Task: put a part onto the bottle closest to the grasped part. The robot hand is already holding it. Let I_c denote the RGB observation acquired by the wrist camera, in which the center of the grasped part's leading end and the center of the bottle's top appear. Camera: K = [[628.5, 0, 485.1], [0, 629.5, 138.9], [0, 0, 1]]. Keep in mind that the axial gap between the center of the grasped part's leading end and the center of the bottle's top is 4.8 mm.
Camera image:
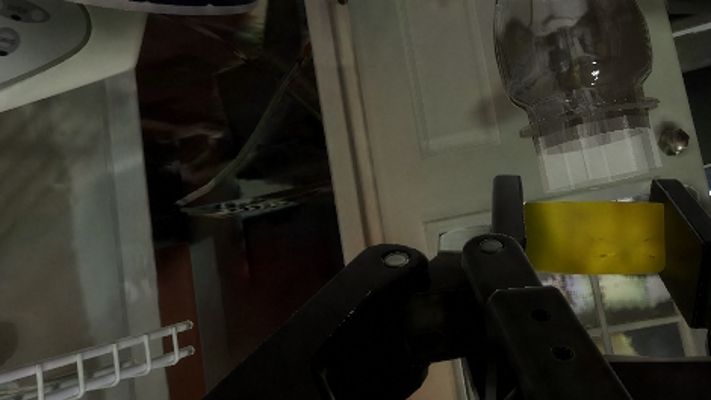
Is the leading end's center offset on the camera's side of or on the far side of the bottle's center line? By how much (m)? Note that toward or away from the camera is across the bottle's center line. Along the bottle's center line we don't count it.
Can't tell exactly from this view: somewhere between 0.0050 m to the camera's side and 0.0220 m to the far side. A closer look or another angle would help.
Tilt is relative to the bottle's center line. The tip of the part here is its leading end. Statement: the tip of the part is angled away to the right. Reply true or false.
true
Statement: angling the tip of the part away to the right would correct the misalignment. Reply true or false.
false
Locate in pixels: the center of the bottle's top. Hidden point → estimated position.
(601, 181)
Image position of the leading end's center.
(592, 203)
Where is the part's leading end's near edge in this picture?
(591, 201)
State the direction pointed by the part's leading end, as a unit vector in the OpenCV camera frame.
[0.01, -0.99, 0.13]
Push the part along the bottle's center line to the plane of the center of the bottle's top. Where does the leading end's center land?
(588, 184)
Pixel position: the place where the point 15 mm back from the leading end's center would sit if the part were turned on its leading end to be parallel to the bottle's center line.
(605, 263)
